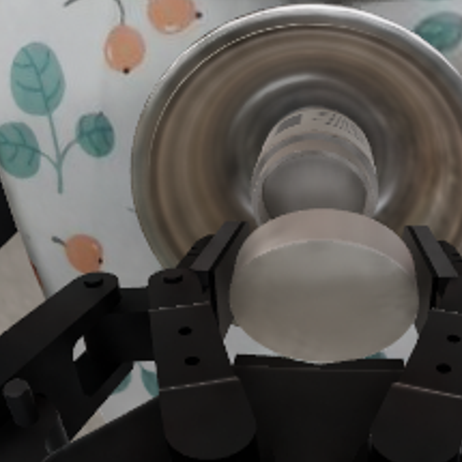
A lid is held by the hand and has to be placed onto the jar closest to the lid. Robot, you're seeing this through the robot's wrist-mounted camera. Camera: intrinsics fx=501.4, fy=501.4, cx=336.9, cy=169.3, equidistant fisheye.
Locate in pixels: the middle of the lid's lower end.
(324, 278)

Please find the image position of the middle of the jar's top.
(313, 207)

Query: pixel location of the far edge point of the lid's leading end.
(321, 332)

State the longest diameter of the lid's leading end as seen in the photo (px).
179 px

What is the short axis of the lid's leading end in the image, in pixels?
123 px

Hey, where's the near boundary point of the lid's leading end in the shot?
(328, 208)

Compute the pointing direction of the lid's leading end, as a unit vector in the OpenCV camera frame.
[0.01, -0.56, 0.83]

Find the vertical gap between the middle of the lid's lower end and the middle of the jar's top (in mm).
39.1 mm

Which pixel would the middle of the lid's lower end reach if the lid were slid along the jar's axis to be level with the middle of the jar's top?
(325, 216)

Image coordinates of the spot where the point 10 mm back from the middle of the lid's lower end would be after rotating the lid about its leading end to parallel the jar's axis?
(324, 298)

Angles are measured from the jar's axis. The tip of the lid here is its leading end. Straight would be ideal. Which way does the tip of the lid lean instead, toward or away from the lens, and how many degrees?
Toward the lens, 13°

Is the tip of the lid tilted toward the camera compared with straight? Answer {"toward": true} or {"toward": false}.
{"toward": true}

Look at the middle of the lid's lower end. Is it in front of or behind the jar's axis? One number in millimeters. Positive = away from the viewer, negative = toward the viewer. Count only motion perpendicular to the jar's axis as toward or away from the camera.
3.3

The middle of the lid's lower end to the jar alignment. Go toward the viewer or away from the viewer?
toward

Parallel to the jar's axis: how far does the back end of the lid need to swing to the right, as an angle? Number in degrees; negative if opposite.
0
